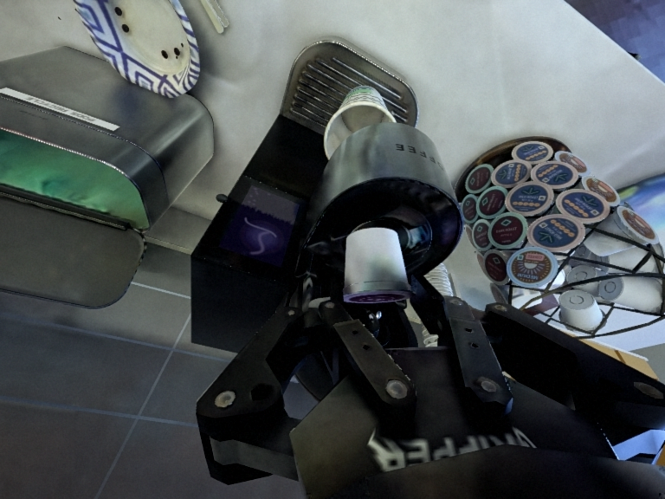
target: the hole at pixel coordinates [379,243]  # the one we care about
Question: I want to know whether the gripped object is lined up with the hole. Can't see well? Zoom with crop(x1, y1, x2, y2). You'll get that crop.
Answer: crop(220, 60, 480, 320)
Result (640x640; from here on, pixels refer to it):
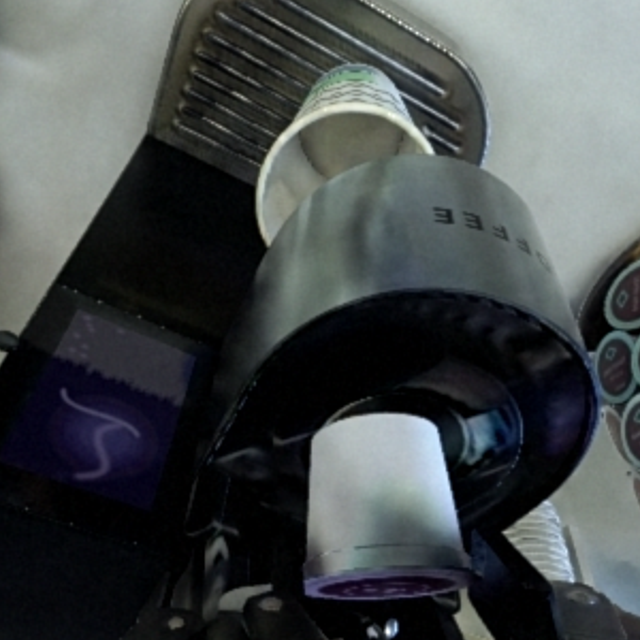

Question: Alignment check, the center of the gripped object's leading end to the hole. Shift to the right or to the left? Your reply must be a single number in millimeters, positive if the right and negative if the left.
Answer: +6.1

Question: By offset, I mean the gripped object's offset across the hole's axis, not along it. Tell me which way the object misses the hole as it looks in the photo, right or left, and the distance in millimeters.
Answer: Left, 6.1 millimeters

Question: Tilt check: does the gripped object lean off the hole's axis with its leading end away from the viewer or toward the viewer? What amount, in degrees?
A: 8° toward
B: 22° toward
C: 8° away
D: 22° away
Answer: B

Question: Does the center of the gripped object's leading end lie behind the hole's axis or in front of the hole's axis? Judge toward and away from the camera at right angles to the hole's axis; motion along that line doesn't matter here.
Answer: In front

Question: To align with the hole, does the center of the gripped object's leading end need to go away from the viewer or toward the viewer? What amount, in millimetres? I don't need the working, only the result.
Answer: 27.0 mm away

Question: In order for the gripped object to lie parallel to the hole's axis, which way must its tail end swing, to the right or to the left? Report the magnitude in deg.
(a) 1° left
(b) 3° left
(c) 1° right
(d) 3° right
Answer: b
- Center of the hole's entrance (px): (393, 453)
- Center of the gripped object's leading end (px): (373, 437)
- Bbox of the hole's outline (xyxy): [315, 394, 474, 501]
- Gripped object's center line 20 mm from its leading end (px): (379, 502)
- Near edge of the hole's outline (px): (392, 394)
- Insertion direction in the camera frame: [0.09, -0.75, 0.66]
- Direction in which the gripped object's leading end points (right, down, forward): [-0.03, -0.94, 0.34]
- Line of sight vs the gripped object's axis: 68°
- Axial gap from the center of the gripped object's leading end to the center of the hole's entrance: 18.3 mm
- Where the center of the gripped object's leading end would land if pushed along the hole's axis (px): (372, 396)
